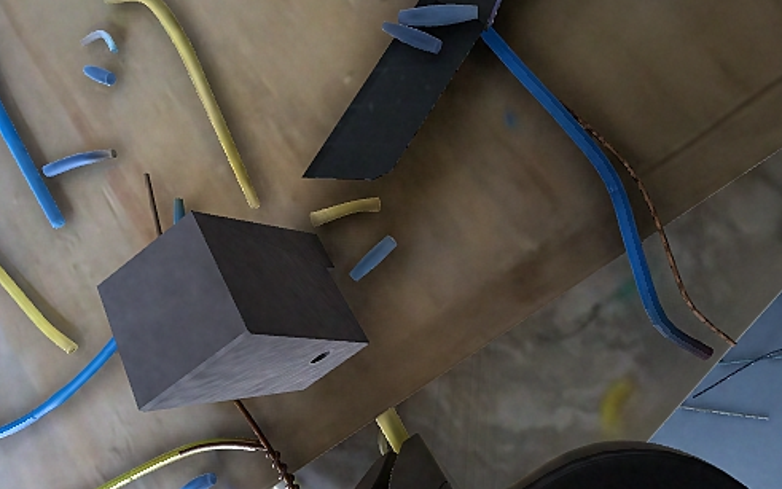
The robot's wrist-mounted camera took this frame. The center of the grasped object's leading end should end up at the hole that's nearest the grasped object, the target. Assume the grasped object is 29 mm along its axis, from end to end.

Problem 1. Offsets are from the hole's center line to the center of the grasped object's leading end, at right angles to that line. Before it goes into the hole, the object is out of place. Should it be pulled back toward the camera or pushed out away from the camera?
Pulled back

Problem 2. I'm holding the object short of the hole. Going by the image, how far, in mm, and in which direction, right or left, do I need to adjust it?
6.2 mm, left

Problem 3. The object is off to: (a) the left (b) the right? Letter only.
b

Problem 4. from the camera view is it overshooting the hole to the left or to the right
to the right
